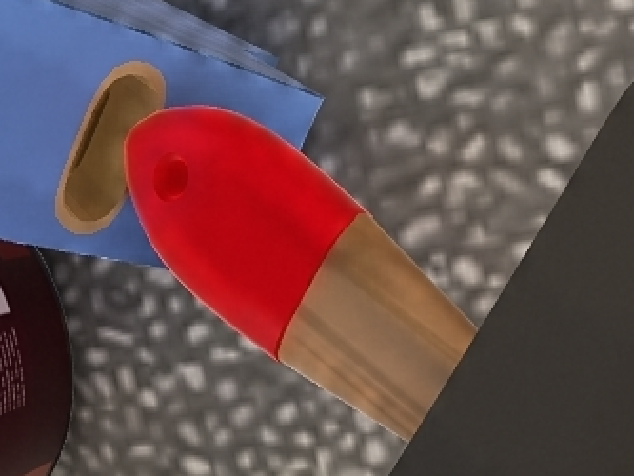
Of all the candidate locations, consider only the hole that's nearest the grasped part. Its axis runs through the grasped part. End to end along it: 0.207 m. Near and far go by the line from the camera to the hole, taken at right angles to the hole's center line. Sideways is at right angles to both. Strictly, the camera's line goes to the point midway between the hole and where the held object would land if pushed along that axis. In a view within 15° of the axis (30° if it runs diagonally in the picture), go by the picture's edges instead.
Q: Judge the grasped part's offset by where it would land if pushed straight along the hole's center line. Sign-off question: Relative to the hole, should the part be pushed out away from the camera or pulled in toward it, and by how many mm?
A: In toward the camera, 2 mm

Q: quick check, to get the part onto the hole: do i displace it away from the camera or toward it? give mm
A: toward the camera, 2 mm

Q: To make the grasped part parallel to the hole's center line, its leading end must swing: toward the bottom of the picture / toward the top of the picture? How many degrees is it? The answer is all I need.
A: down, 1°

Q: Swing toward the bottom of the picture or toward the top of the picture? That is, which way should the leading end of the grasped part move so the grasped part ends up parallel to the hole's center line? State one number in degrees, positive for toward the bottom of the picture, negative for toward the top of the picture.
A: +1

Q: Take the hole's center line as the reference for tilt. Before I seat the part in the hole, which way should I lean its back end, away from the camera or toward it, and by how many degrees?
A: Toward the camera, by 12 degrees.

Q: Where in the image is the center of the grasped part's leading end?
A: [138, 133]

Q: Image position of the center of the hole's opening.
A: [110, 149]

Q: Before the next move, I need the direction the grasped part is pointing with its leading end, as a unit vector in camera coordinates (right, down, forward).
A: [-0.73, -0.54, 0.42]

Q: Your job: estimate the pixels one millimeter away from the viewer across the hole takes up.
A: 4.8

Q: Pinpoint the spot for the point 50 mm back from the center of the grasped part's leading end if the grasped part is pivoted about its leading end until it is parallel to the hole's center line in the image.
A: [302, 266]

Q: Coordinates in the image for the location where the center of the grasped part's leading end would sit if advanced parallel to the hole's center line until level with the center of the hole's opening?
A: [136, 131]
